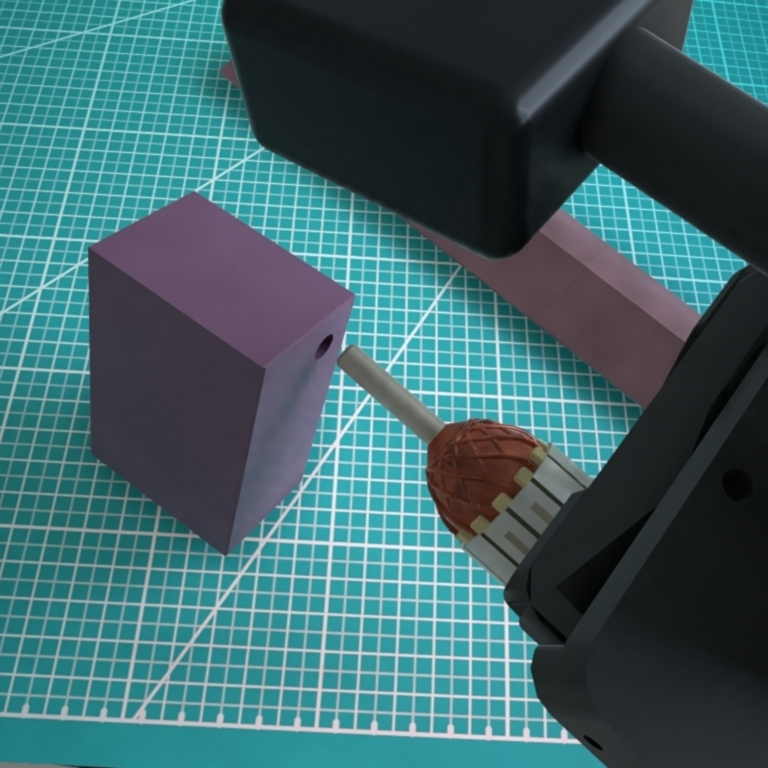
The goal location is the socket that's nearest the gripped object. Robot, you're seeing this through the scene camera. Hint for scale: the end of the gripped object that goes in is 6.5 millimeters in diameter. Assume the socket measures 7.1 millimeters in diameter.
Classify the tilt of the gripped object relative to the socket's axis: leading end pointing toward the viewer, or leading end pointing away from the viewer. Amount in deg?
toward, 10°
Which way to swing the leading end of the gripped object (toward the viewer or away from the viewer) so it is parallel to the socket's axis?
away
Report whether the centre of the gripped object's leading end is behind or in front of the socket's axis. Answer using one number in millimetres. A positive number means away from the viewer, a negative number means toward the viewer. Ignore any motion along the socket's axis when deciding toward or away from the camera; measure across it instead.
-3
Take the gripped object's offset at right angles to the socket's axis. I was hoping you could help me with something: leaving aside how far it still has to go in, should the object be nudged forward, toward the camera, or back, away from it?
back
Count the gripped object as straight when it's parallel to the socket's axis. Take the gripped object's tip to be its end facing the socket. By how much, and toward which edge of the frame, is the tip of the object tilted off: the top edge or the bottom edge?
8° toward the top edge
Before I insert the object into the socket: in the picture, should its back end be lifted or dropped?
Lifted
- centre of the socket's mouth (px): [324, 347]
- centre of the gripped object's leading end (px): [343, 352]
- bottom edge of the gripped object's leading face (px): [334, 363]
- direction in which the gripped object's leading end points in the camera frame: [-0.75, -0.66, 0.05]
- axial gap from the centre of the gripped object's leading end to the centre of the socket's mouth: 6 mm
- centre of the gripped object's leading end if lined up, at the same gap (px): [343, 359]
